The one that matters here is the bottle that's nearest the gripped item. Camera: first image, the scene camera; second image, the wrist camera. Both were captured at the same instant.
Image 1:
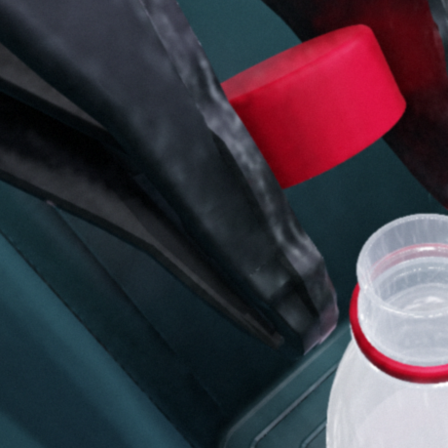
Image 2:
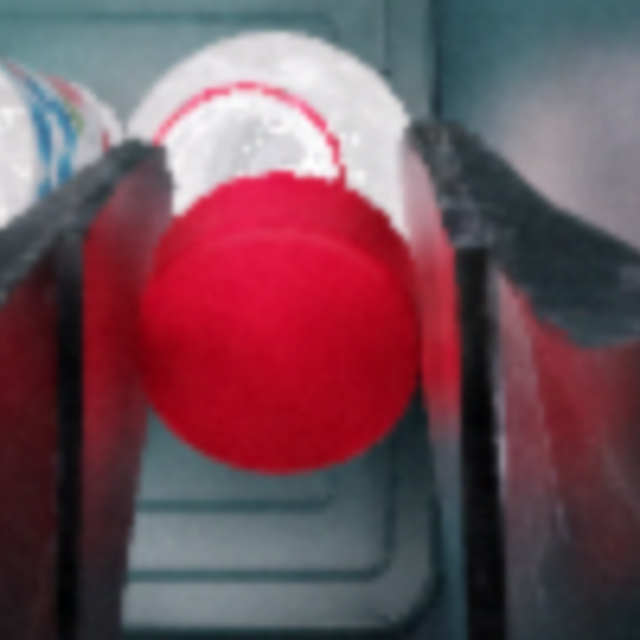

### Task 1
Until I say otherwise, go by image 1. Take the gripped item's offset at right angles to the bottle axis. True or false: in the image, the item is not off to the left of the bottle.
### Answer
False
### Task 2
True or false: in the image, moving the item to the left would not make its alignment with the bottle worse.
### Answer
False
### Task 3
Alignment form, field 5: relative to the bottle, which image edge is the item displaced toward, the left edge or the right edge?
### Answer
Left edge
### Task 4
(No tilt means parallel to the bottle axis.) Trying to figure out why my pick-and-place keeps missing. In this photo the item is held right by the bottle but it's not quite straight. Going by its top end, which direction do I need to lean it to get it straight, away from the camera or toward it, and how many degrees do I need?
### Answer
Toward the camera, 20.8°
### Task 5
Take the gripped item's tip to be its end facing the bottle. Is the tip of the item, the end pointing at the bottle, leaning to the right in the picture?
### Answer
Yes
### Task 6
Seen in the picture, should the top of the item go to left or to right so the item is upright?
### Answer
right
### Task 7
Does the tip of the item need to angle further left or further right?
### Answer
Further left
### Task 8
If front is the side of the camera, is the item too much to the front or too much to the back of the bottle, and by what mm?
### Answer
Too much to the back, 5 mm.
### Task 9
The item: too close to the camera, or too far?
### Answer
Too far
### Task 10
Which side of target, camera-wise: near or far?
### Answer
Far.
